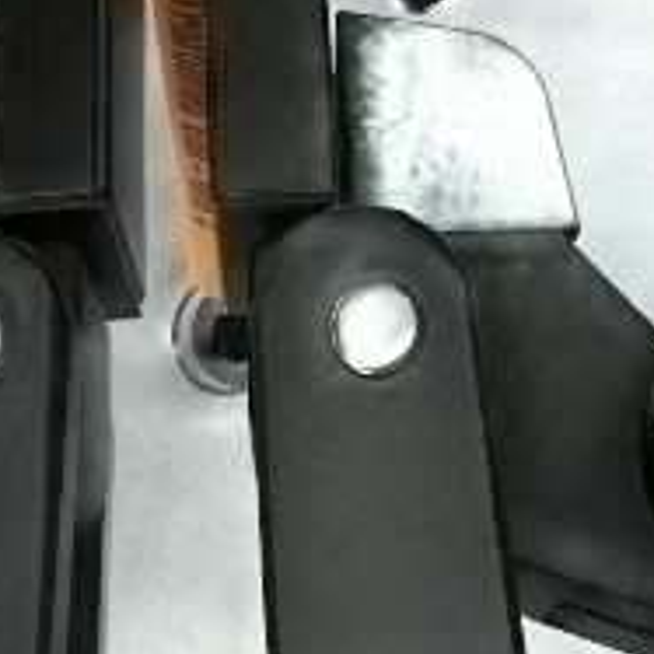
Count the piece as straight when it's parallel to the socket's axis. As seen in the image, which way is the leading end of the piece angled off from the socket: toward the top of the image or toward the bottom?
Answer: bottom

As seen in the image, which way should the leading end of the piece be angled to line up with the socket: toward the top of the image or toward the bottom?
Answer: top

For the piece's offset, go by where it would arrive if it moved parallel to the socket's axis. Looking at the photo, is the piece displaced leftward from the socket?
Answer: No

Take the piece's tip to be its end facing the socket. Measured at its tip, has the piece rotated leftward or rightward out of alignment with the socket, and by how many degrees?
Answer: Leftward, 12°

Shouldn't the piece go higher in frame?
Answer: No
